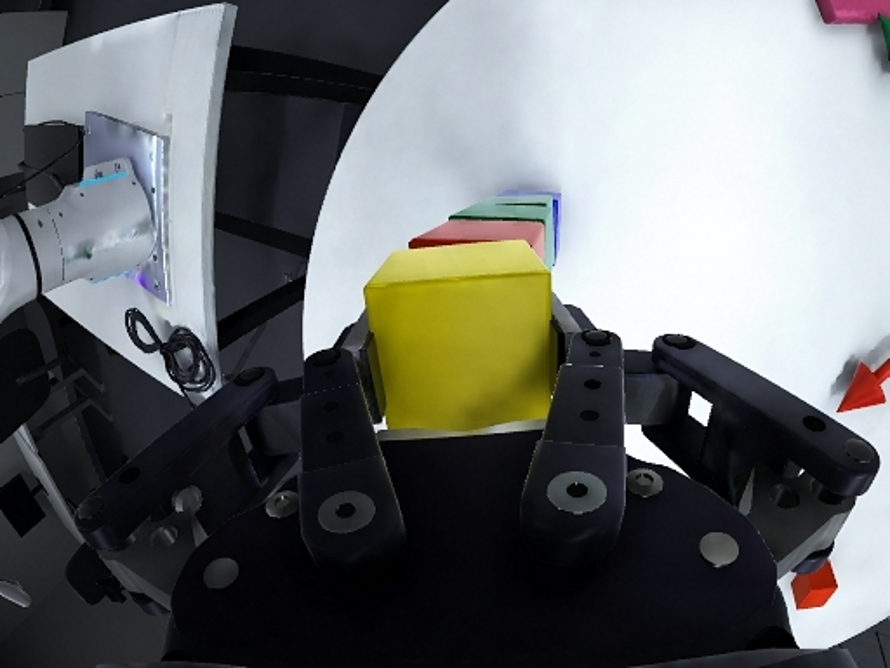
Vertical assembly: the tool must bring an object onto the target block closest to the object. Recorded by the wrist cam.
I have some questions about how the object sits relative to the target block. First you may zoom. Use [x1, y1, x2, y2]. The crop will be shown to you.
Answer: [320, 170, 560, 410]
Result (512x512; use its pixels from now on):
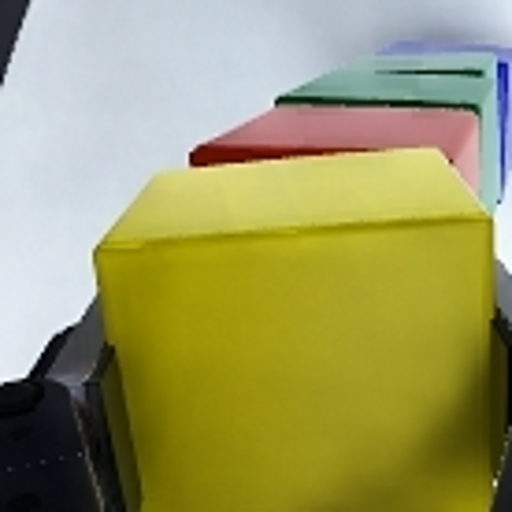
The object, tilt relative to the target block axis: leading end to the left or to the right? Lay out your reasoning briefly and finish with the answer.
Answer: Leading end at (307, 293)
50 mm back along its center line: (312, 421)
If it were straight, that would be at (200, 428)
The difference has a component of 108.2 px to the right
At about 7.41 px/mm, that's 108.2 / 7.41 = 14.6 mm
Its back end leans asin(14.6 / 50) = 17° that way, so its leading end points to the left
Final answer: Left
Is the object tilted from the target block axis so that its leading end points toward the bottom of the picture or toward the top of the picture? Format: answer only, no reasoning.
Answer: Down
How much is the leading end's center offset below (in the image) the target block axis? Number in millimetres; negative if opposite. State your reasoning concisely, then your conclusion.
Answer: Leading end at (307, 293), target block at (317, 277)
Gap along the axis ≈ 9.1 mm
Pushed straight on, it lands at (320, 276)
Its miss has a component of 1.0 px toward the top of the picture
Scale that way ≈ 4.98 px/mm
Offset = 1.0 / 4.98 = 0.2 mm
Final answer: -0.2
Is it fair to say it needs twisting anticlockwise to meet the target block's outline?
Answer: No
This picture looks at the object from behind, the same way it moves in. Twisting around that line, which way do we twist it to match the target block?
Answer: Clockwise.
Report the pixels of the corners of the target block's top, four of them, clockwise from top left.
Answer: (185, 147), (451, 154), (445, 406), (204, 380)
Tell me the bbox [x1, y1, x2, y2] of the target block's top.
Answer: [185, 147, 451, 406]
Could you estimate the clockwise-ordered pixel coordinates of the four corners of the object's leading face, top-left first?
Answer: (148, 171), (440, 144), (450, 406), (186, 428)
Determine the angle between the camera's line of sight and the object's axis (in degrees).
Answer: 19 deg
